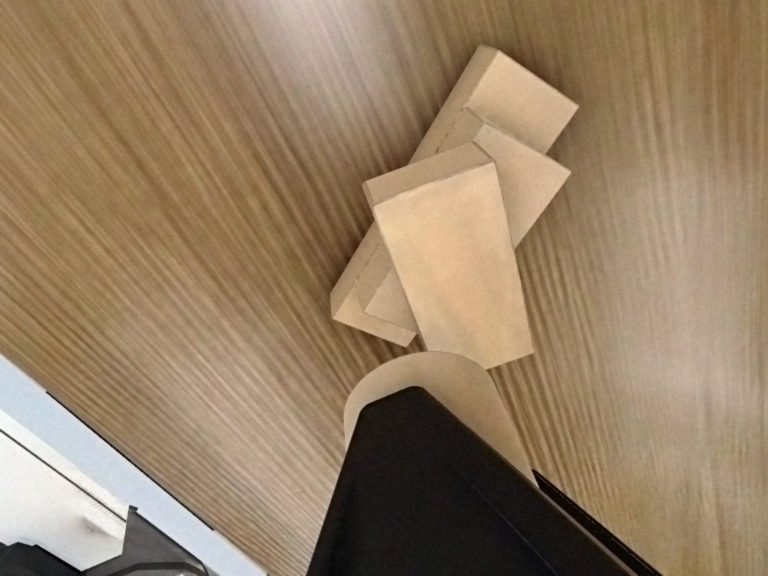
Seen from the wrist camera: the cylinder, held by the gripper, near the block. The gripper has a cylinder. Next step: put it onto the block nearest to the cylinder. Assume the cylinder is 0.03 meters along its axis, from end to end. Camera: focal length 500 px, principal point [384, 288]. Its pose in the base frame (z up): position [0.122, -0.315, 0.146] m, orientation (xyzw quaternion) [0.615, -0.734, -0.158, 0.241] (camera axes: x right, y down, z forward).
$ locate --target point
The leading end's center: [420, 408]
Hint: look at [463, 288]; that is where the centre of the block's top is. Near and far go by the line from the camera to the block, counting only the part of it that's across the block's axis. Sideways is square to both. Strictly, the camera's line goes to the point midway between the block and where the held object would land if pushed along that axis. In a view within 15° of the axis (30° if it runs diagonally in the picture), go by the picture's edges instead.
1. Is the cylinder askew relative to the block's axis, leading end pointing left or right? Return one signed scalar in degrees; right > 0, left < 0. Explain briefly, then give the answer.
Leading end at [420, 408]
10 mm back along its center line: [430, 450]
If it were straight, that would be at [432, 449]
The difference has a component of 2.1 px left
At about 5.67 px/mm, that's 2.1 / 5.67 = 0.4 mm
Its back end leans asin(0.4 / 10) = 2° that way, so its leading end points right
Answer: +2
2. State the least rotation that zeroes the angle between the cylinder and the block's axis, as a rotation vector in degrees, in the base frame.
[2, 0, 0]
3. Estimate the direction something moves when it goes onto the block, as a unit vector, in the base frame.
[0.00, 0.00, -1.00]
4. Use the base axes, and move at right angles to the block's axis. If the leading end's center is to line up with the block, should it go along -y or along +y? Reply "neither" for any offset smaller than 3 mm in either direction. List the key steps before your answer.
Move right ≈ 18.9 mm, along [0.24, -0.97, 0.00]
Move to the far side ≈ 4.0 mm, along [-0.97, -0.24, 0.00]
y: 18.9 × -0.97 + 4.0 × -0.24 = -19.3 mm
Answer: -y
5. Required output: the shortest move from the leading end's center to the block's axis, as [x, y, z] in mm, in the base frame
[0.7, -19.3, 0.0]
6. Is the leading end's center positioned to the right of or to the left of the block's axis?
Left
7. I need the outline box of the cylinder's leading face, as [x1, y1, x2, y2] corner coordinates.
[343, 349, 494, 458]
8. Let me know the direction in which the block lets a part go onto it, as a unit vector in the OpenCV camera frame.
[-0.16, -0.53, 0.83]
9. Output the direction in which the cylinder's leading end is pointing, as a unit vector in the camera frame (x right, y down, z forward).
[-0.12, -0.54, 0.83]
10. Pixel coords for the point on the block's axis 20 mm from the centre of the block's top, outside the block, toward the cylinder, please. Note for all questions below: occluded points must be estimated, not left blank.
[489, 336]
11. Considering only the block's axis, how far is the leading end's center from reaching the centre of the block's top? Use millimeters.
35.5 mm
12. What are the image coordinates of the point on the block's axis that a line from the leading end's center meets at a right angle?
[516, 384]
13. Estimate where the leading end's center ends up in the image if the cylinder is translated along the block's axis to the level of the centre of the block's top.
[389, 305]
